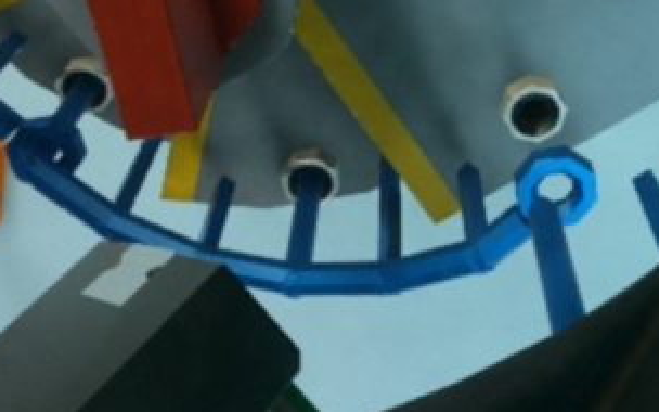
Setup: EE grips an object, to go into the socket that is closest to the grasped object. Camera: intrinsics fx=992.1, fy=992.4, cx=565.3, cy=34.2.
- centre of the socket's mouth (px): (557, 193)
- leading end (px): (540, 201)
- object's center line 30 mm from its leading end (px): (563, 299)
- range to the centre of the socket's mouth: 20.0 cm
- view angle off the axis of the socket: 33°
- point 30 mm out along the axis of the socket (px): (583, 284)
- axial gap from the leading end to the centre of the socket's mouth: 7.1 mm
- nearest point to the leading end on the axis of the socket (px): (562, 212)
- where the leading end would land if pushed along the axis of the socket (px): (536, 182)
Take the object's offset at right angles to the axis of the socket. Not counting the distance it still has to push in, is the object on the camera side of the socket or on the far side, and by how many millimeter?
On the camera side, 3.7 mm.
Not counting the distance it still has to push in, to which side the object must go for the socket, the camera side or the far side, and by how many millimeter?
To the far side, 3.7 mm.
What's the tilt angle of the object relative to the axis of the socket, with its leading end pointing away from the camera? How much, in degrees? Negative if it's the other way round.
0
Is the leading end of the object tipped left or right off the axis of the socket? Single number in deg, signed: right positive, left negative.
1
